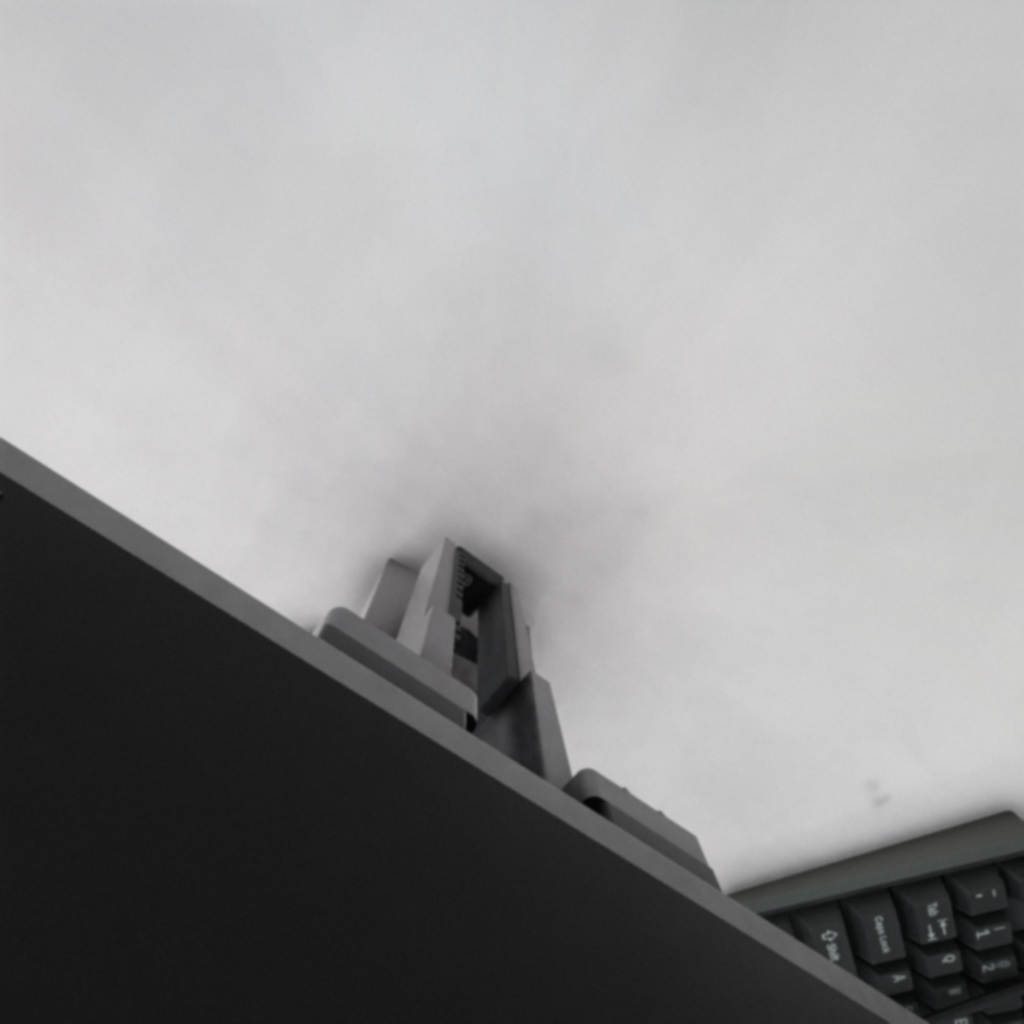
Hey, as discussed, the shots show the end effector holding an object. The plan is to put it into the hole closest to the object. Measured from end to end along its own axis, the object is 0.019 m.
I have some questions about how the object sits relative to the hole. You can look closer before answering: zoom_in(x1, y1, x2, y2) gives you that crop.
zoom_in(310, 530, 520, 740)
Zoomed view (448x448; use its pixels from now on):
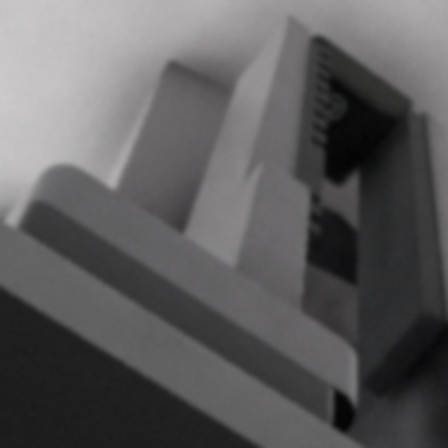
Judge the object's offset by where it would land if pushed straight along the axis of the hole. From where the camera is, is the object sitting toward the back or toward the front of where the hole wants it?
back
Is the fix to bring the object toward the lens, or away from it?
Toward the lens, 9 mm.
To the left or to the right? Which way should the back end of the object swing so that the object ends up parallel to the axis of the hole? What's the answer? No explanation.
Left
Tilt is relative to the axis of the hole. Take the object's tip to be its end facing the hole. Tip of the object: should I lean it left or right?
Right.
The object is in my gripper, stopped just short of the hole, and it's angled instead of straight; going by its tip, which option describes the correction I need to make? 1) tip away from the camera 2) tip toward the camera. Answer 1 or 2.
2
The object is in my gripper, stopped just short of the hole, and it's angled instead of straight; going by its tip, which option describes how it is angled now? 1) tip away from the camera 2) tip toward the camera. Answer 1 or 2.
1
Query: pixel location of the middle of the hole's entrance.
[316, 233]
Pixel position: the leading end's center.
[290, 160]
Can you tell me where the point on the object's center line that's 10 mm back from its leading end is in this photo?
[331, 113]
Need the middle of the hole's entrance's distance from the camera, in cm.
19.0 cm
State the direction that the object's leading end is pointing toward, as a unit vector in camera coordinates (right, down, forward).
[-0.63, 0.73, 0.28]
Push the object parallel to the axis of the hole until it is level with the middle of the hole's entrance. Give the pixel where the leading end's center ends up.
[279, 178]
